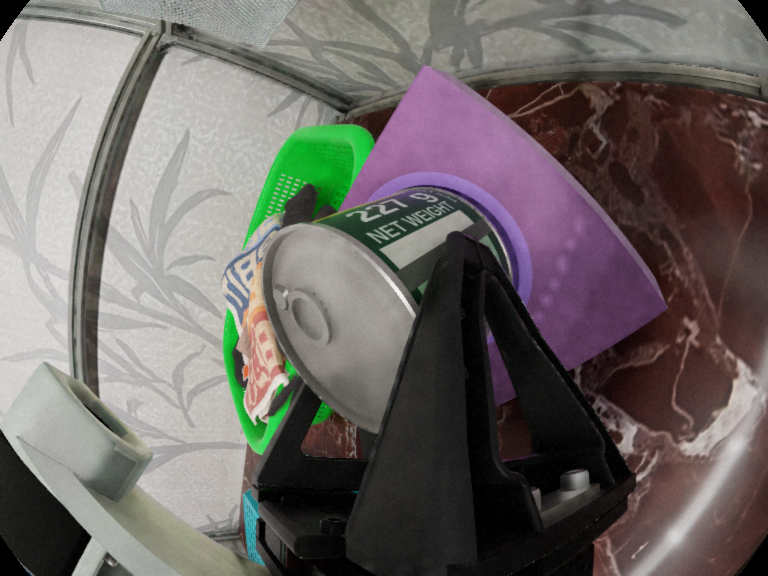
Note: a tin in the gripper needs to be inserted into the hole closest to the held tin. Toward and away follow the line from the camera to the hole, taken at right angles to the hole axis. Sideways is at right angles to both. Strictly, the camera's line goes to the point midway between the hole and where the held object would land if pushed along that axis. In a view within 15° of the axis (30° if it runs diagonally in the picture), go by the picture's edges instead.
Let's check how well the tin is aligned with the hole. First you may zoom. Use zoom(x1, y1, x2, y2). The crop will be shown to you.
zoom(290, 130, 590, 430)
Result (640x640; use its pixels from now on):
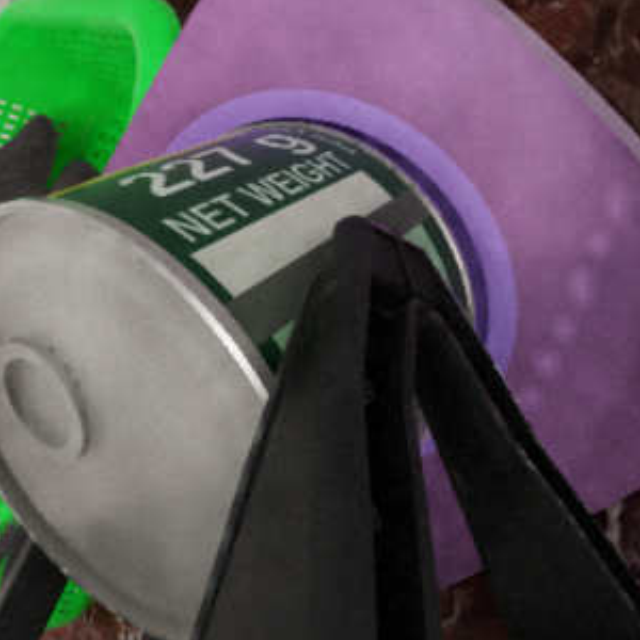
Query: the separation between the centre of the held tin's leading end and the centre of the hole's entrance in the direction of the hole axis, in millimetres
8.7
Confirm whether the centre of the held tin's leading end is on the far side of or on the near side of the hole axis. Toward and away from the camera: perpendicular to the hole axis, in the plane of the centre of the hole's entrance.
Near side
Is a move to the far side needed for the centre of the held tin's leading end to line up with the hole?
Yes
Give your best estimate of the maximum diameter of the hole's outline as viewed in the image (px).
361
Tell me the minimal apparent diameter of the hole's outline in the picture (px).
298
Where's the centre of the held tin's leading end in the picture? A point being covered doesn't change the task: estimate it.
[300, 303]
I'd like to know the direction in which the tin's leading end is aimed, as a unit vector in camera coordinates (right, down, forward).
[0.61, -0.40, 0.68]
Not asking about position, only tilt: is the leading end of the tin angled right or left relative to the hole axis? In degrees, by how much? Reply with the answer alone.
6° right
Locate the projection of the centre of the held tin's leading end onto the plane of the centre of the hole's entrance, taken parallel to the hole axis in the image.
[316, 286]
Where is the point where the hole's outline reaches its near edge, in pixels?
[424, 172]
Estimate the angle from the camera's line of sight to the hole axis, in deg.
35
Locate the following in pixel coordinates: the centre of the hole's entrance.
[306, 298]
